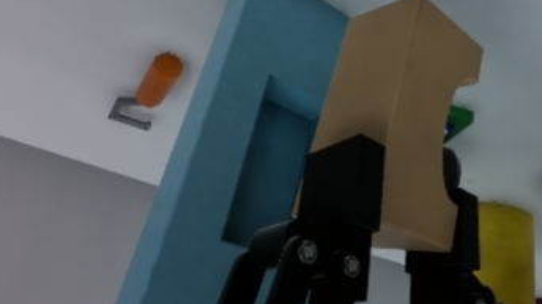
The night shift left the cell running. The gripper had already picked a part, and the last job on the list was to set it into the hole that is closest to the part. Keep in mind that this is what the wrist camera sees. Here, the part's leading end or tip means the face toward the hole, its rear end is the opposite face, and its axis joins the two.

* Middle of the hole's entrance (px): (285, 165)
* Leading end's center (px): (359, 131)
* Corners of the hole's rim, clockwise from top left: (269, 73), (336, 108), (303, 265), (220, 240)
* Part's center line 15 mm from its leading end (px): (397, 125)
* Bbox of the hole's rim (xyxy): [220, 73, 336, 265]
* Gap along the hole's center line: 43.0 mm
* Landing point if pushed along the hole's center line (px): (280, 163)
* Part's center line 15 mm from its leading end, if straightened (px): (394, 116)

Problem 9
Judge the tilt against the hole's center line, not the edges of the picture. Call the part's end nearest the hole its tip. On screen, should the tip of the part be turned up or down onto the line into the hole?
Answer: down

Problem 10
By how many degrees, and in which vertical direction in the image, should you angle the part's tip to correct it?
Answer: 9° down

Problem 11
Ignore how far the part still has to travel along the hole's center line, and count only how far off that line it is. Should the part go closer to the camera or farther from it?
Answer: Farther

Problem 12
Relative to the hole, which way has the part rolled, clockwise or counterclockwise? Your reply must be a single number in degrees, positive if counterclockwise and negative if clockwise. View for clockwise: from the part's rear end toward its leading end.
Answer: 0

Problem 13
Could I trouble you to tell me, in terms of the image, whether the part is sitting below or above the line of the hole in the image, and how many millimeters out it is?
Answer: Above, 1.4 mm

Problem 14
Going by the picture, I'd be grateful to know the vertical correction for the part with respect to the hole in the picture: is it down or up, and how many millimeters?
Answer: Down, 1.4 mm

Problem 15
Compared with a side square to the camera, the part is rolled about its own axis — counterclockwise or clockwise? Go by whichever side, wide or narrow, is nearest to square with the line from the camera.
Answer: Clockwise
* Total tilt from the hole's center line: 9 deg
